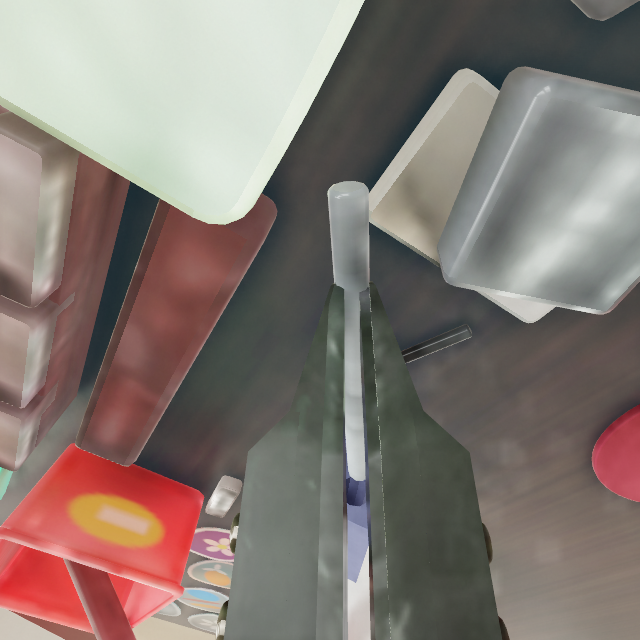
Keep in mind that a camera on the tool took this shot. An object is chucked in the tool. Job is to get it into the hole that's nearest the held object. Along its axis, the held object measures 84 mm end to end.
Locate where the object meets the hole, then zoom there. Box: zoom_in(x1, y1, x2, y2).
zoom_in(310, 410, 460, 560)
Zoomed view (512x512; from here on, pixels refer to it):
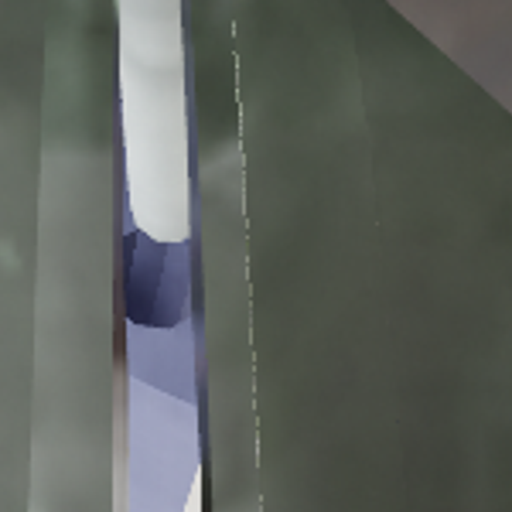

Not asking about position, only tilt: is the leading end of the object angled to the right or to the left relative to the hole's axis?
Right

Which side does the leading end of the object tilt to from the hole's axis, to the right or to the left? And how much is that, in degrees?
8 degrees right

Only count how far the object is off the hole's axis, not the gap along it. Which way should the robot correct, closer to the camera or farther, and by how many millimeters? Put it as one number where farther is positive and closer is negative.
-1.7 mm

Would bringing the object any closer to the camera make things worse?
No

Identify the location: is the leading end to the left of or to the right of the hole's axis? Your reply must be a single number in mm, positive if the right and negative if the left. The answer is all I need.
0.0
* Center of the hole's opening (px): [153, 277]
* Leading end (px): [169, 211]
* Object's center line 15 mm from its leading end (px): [164, 108]
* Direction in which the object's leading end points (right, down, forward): [0.09, 0.78, 0.62]
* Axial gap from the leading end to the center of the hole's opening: 8.2 mm
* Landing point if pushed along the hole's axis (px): [157, 260]
